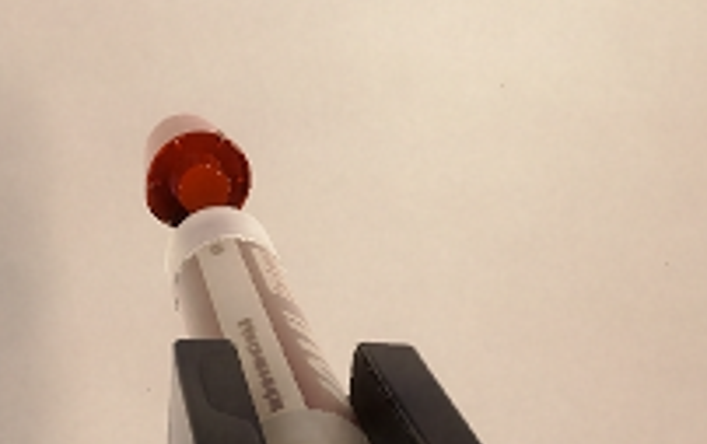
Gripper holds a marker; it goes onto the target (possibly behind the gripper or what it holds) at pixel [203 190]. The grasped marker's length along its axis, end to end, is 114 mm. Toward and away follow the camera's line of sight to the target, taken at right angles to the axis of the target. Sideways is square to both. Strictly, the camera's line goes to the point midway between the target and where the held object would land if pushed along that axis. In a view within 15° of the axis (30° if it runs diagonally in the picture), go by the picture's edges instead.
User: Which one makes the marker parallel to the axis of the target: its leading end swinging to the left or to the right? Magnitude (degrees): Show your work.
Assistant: Leading end at (218, 257)
50 mm back along its center line: (262, 372)
If it were straight, that would be at (271, 370)
The difference has a component of 9.6 px to the left
At about 7.51 px/mm, that's 9.6 / 7.51 = 1.3 mm
Its tail end leans asin(1.3 / 50) = 1° that way, so its leading end points to the right
So: 1° left

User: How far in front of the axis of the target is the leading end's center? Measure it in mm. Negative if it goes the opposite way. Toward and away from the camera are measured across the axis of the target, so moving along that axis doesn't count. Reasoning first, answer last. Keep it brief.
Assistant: Leading end at (218, 257), target at (203, 190)
Gap along the axis ≈ 8.3 mm
Pushed straight on, it lands at (211, 242)
Its miss has a component of 49.9 px away from the viewer
Scale that way ≈ 5.55 px/mm
Offset = 49.9 / 5.55 = 9.0 mm
So: -9.0

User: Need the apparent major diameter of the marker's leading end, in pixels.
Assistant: 107

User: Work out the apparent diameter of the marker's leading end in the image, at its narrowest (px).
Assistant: 99

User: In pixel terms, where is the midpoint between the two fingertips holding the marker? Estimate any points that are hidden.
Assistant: (285, 417)

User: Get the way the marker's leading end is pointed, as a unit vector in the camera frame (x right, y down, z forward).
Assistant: [0.00, -0.35, 0.94]

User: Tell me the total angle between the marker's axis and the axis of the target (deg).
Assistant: 1
